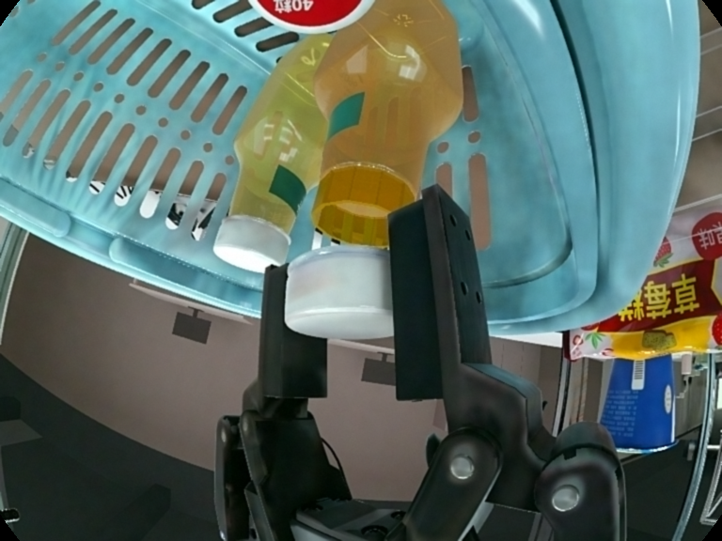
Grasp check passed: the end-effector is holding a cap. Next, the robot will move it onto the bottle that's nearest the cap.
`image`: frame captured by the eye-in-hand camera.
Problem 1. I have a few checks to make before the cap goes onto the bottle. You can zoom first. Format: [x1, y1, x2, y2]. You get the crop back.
[230, 150, 460, 380]
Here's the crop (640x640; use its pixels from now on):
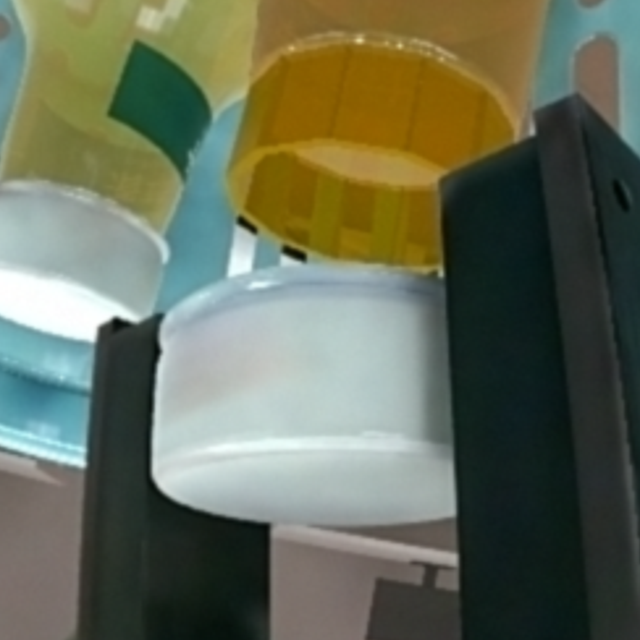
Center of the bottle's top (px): x=362, y=214
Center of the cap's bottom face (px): x=338, y=344
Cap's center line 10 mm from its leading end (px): x=337, y=431
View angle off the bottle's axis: 64.3°
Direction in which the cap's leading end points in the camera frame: [-0.01, -0.92, 0.40]
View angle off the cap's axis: 67.3°
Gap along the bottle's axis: 16.3 mm
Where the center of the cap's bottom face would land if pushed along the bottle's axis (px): x=363, y=213

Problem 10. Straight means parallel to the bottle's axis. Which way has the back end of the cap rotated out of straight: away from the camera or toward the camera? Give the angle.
Toward the camera, 6.4°

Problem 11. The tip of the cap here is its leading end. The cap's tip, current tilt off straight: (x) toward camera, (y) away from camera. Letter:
y

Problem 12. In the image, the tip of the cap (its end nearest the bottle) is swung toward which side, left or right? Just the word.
left

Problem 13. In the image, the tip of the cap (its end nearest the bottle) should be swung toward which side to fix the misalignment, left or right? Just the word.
right
